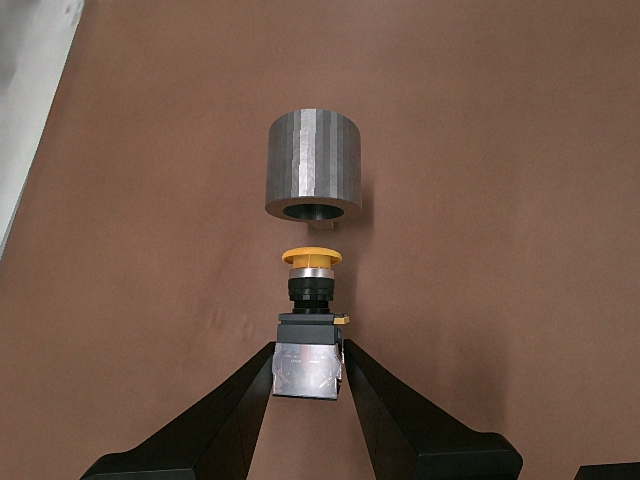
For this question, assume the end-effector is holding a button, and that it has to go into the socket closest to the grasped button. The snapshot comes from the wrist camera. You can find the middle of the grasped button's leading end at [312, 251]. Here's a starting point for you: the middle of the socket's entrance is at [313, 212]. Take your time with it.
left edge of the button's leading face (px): [287, 251]
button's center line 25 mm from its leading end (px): [311, 290]
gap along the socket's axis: 27 mm
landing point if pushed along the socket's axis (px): [312, 213]
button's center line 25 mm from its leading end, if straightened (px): [311, 290]

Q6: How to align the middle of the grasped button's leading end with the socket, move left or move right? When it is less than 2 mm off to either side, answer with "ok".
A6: ok

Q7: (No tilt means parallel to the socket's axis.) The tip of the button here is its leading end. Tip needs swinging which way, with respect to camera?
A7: Toward the camera.

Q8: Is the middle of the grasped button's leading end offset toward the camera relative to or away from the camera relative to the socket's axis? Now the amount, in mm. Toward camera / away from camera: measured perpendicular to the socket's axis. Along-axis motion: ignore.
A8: Unclear from this view: somewhere between 3 mm toward and 8 mm away. I'd look again from closer, or from another side.

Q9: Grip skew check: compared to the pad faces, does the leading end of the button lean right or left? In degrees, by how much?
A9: 2° right
